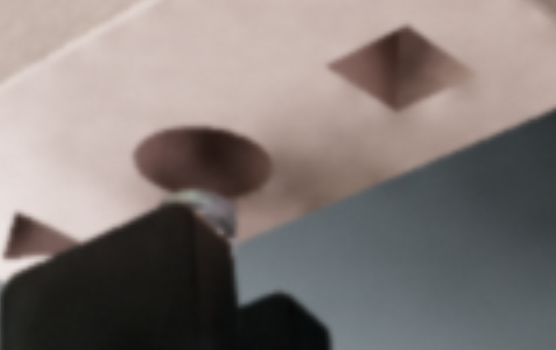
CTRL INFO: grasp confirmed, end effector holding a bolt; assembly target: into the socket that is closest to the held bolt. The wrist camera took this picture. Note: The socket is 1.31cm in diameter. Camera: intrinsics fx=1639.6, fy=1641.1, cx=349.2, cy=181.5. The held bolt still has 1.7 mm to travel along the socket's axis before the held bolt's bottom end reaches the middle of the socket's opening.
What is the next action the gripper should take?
Swing the bolt's back end 3° further from the camera, pivoting on its leading end. Move the bolt 0.0064 m nearer to the camera. Then push it straight in.
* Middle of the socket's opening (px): [203, 164]
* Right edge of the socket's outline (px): [273, 171]
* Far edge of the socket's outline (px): [200, 198]
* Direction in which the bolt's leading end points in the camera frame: [0.02, -0.84, 0.55]
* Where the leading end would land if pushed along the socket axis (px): [199, 197]
